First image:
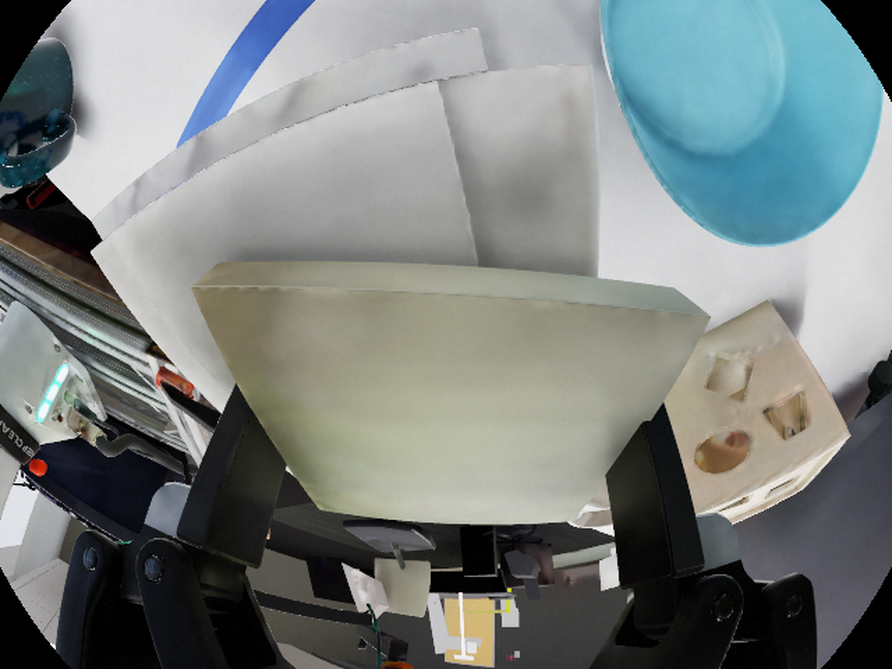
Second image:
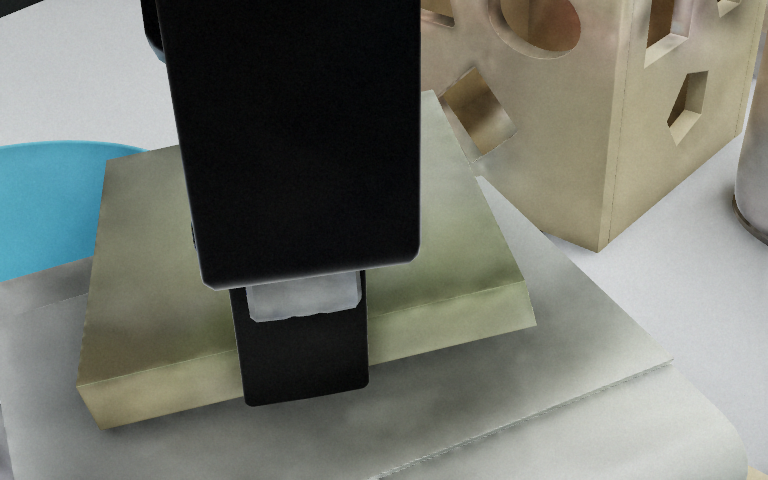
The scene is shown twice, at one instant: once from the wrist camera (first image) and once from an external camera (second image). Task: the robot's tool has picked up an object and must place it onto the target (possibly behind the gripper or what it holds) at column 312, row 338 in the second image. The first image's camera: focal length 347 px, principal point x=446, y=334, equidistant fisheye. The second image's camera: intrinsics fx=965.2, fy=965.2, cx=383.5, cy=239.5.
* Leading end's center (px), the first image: x=444, y=425
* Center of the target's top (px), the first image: x=344, y=402
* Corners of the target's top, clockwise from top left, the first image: x=103, y=238, x=439, y=77, x=516, y=485, x=328, y=487
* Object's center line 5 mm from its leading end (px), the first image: x=443, y=444
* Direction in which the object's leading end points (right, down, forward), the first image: [0.03, -0.64, 0.77]
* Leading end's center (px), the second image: x=301, y=252
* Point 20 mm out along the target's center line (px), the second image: x=302, y=253
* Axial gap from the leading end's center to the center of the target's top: 3.7 mm
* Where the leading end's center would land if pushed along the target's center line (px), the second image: x=302, y=266
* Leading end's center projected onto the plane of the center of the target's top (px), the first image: x=445, y=411
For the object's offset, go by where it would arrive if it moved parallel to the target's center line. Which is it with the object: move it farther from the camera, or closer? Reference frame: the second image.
Move it closer to the camera, 23.5 mm.
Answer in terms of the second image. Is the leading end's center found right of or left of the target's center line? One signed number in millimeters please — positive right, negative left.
-0.1
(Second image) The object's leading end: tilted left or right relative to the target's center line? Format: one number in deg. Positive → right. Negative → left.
+4.6
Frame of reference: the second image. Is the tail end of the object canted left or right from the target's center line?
Left
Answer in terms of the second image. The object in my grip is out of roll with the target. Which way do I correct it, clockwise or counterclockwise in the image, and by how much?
Counterclockwise, by 12.9°.
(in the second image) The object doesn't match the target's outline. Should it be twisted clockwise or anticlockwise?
anticlockwise
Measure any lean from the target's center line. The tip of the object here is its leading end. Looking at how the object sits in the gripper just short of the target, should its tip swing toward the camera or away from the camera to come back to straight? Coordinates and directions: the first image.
Its tip should swing 4.6° toward the camera.
